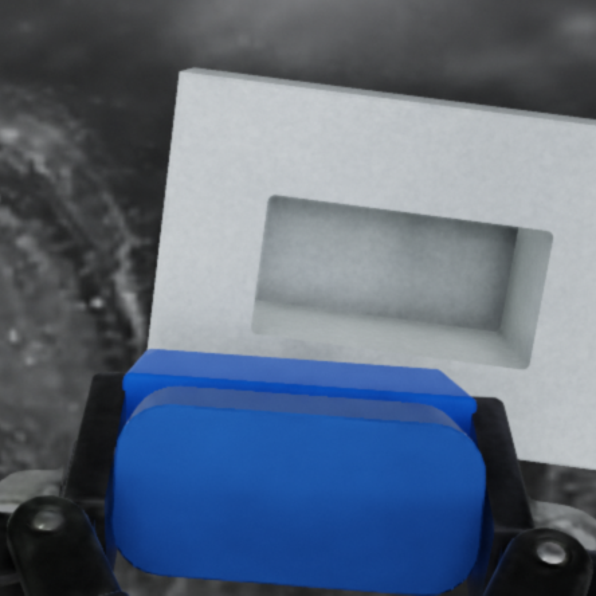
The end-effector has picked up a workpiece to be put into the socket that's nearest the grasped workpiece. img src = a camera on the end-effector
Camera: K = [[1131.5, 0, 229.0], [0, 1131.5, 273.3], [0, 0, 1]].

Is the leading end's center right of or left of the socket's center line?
Left
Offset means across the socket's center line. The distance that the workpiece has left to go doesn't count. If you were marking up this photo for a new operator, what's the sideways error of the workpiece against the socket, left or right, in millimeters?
Left, 30 mm
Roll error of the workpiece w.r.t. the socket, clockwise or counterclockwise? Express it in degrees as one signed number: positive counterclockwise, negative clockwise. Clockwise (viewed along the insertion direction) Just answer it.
+4
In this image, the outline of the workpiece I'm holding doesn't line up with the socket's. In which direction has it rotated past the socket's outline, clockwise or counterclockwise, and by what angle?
Counterclockwise, 4°.
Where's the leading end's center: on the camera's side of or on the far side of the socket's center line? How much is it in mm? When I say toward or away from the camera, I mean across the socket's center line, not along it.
21 mm to the far side
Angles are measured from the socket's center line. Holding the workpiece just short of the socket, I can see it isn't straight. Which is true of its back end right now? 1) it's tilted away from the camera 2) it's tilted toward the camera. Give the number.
2
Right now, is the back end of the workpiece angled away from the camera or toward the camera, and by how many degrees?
Toward the camera, 8 degrees
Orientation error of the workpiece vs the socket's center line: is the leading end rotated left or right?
Left
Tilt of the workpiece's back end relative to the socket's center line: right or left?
Right
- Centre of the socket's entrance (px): (400, 283)
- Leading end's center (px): (288, 432)
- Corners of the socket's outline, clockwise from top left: (268, 194), (554, 231), (528, 370), (250, 333)
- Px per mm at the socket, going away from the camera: 4.3
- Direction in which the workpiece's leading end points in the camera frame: [0.03, -0.05, 1.00]
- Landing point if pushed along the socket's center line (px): (287, 397)
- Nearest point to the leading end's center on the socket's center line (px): (412, 307)
